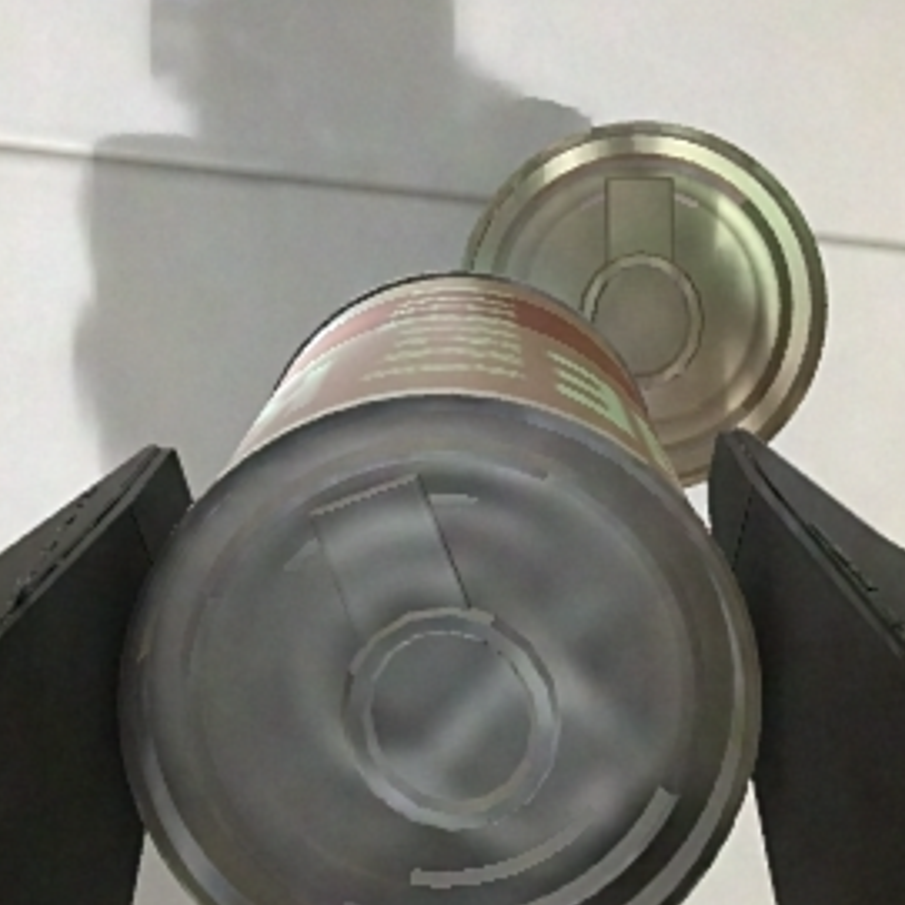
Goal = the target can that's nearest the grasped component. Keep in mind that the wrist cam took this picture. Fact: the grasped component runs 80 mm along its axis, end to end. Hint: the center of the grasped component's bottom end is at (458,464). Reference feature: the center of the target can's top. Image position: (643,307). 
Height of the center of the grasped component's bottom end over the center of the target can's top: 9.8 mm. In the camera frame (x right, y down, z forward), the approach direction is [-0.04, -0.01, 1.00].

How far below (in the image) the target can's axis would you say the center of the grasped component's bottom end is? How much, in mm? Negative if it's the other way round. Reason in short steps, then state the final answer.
Leading end at (458,464), target can at (643,307)
Gap along the axis ≈ 9.8 mm
Pushed straight on, it lands at (458,454)
Its miss has a component of 146.1 px down in the image
Scale that way ≈ 6.99 px/mm
Offset = 146.1 / 6.99 = 20.9 mm
So: 20.9

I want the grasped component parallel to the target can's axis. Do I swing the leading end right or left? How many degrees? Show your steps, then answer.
Leading end at (458,464)
50 mm back along its center line: (447,587)
If it were straight, that would be at (451,534)
The difference has a component of 4.1 px left
At about 9.74 px/mm, that's 4.1 / 9.74 = 0.4 mm
Its back end leans asin(0.4 / 50) = 0° that way
So: 0 degrees

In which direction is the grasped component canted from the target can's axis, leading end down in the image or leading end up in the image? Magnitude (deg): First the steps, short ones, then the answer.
Leading end at (458,464)
50 mm back along its center line: (447,587)
If it were straight, that would be at (451,534)
The difference has a component of 53.2 px down in the image
At about 9.71 px/mm, that's 53.2 / 9.71 = 5.5 mm
Its back end leans asin(5.5 / 50) = 6° that way, so its leading end points up in the image
So: 6 degrees up
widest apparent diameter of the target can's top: 375 px
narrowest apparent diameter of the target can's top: 367 px
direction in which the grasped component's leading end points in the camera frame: [-0.03, -0.12, 0.99]
